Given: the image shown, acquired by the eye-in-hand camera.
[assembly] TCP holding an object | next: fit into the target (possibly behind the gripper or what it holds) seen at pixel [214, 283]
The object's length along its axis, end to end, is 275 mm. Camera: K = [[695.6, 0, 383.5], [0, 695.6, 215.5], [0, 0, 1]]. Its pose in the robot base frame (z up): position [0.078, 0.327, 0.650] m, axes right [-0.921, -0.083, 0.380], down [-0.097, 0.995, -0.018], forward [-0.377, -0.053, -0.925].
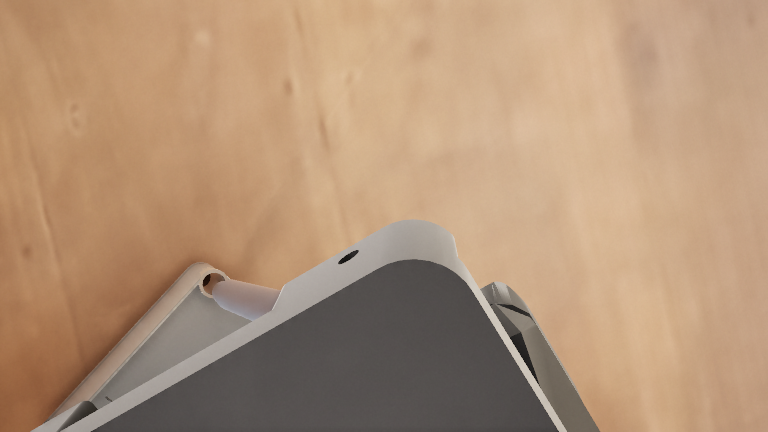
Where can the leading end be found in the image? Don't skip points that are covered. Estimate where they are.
[223, 292]

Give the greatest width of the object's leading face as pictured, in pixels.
23 px

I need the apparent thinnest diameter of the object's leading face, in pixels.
22 px

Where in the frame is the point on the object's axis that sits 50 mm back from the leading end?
[244, 299]

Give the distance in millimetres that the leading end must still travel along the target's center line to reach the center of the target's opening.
Unclear from nearly end-on: about 0 to 41 mm. A side view would settle it.

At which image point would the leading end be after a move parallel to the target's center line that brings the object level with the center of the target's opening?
[217, 289]

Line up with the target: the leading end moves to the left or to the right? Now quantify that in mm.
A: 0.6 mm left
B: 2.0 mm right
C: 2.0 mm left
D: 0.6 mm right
C

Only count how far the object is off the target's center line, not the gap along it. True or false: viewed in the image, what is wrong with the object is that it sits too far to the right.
True

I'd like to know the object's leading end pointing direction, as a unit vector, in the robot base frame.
[0.03, 0.02, -1.00]

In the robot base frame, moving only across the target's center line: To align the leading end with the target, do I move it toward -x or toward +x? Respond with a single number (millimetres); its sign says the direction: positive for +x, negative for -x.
2.3

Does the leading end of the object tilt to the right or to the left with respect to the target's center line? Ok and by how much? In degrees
left, 2.0 deg

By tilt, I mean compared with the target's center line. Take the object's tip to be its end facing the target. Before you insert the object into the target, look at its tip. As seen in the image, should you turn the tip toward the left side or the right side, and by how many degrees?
The right side, 2.0 degrees

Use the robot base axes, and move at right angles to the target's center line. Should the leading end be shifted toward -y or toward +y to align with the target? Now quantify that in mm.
-y, 3.2 mm

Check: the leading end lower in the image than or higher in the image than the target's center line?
lower

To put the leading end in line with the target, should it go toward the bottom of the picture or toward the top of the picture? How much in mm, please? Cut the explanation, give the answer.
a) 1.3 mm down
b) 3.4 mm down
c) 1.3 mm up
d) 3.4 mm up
d
